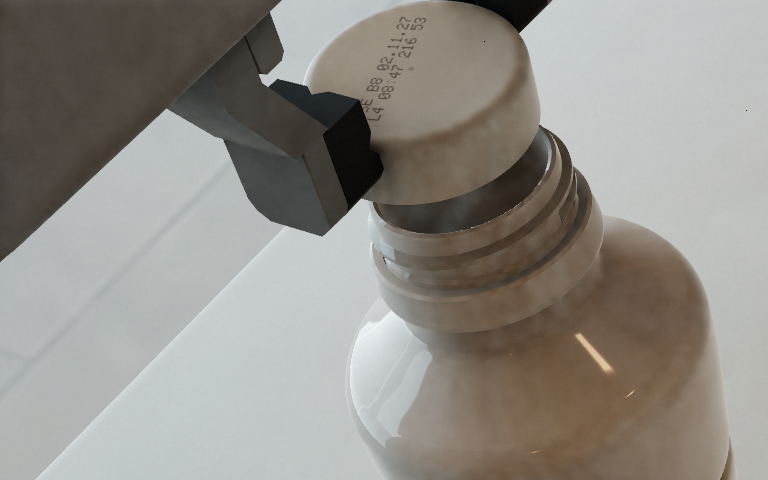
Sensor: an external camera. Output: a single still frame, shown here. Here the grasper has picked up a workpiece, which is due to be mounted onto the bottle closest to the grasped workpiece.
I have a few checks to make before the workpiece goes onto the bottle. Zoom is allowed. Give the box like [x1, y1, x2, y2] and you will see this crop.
[260, 0, 690, 430]
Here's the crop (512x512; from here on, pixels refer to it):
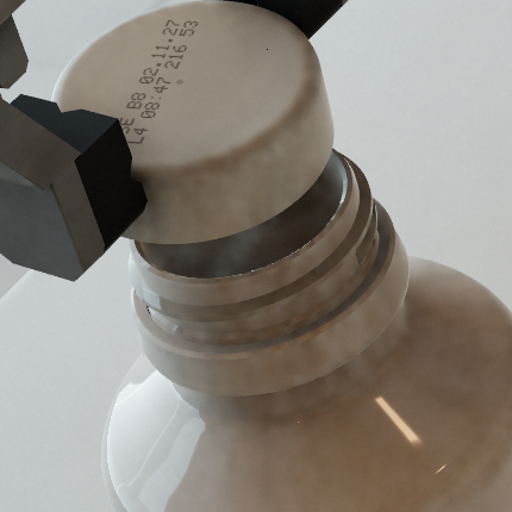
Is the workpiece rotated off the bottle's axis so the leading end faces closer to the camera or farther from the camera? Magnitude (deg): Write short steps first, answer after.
If it were straight, the workpiece would be seen about 56° from end-on
It's seen about 50° from end-on
Its upper end leans 56 - 50 = 6° closer to the camera, so its leading end points farther from the camera
=> Farther, 6 degrees
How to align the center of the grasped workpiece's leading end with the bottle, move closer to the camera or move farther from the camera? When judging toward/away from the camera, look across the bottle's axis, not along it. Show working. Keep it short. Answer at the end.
Leading end at (198, 151), bottle at (239, 205)
Gap along the axis ≈ 6.1 mm
Pushed straight on, it lands at (211, 185)
Its miss has a component of 28.9 px farther from the camera
Scale that way ≈ 4.04 px/mm
Offset = 28.9 / 4.04 = 7.2 mm
=> Closer
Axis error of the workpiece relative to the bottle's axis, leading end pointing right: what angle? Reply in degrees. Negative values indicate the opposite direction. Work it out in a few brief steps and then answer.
Leading end at (198, 151)
10 mm back along its center line: (185, 97)
If it were straight, that would be at (177, 95)
The difference has a component of 6.4 px right
At about 7.23 px/mm, that's 6.4 / 7.23 = 0.9 mm
Its upper end leans asin(0.9 / 10) = 5° that way, so its leading end points left
=> -5
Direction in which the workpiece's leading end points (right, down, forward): [0.20, 0.71, 0.68]
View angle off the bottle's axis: 55 degrees
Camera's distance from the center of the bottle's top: 35.9 cm
